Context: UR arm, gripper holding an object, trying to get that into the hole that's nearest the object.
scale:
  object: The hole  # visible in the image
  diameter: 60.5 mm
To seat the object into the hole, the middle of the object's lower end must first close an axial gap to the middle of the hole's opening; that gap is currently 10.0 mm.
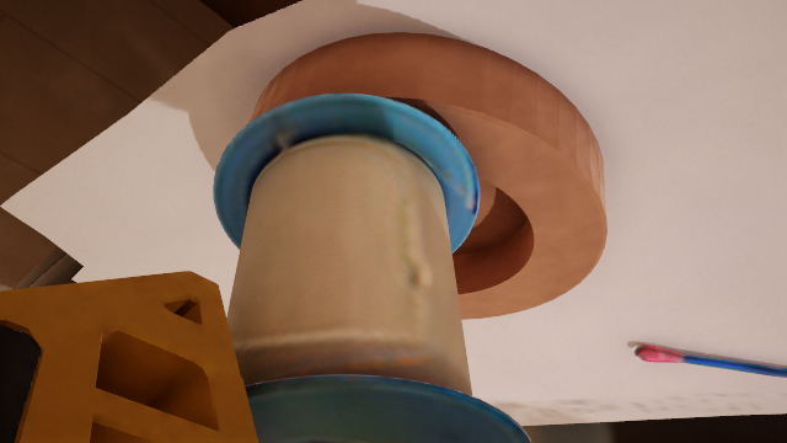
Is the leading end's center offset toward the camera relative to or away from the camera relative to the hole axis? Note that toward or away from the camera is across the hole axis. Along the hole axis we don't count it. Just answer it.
toward
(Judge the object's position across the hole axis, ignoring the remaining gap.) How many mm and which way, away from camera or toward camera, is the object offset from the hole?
23.0 mm toward the camera.
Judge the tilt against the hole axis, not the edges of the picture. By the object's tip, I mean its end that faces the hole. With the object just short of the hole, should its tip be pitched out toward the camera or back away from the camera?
Out toward the camera
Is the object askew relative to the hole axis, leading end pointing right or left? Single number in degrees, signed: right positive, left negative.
-10
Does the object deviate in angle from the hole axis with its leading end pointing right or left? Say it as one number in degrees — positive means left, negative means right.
10
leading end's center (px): [348, 204]
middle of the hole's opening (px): [410, 237]
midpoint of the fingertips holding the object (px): [332, 385]
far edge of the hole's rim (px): [394, 291]
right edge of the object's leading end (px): [475, 215]
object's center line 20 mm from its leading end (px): [346, 278]
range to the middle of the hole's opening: 15.0 cm
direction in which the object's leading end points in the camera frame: [-0.04, -0.70, 0.71]
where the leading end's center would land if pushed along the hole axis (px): [357, 168]
